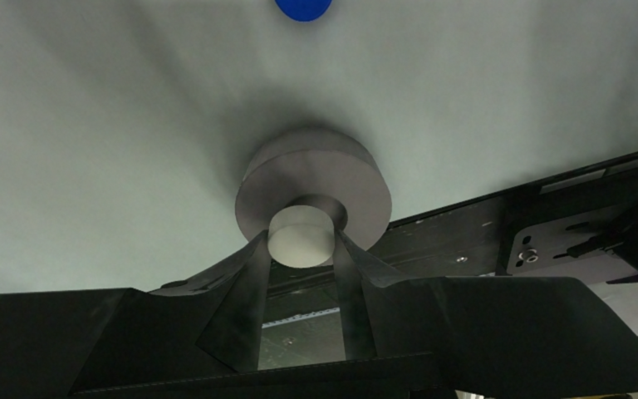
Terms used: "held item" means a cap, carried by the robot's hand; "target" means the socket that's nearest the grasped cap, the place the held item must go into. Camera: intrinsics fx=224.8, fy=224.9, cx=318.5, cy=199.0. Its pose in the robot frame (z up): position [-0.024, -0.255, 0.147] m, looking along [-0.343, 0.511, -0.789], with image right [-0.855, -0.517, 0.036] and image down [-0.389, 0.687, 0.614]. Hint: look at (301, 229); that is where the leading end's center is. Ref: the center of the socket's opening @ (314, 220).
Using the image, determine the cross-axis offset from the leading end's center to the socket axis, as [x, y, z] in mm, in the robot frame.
[-6.6, -5.8, 0.0]
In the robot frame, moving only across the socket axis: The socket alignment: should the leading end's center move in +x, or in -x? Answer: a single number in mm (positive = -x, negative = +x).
6.6
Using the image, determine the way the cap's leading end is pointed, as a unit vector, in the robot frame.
[0.01, 0.00, -1.00]
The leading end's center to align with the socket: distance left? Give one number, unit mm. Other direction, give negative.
-8.6
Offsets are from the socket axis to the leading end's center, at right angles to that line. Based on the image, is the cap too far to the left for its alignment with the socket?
Yes
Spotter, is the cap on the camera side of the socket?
No
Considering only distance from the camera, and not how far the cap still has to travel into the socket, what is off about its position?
It is too far from the camera
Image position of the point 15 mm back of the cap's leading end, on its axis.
(301, 247)
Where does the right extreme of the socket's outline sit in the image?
(347, 220)
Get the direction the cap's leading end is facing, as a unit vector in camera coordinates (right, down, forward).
[-0.04, -0.61, 0.79]
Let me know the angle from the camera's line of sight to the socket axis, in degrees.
43 degrees
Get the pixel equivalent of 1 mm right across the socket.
1.4
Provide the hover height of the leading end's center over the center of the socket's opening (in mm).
7.1 mm
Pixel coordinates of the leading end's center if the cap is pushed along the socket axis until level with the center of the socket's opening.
(302, 222)
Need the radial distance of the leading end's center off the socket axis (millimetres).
8.8 mm
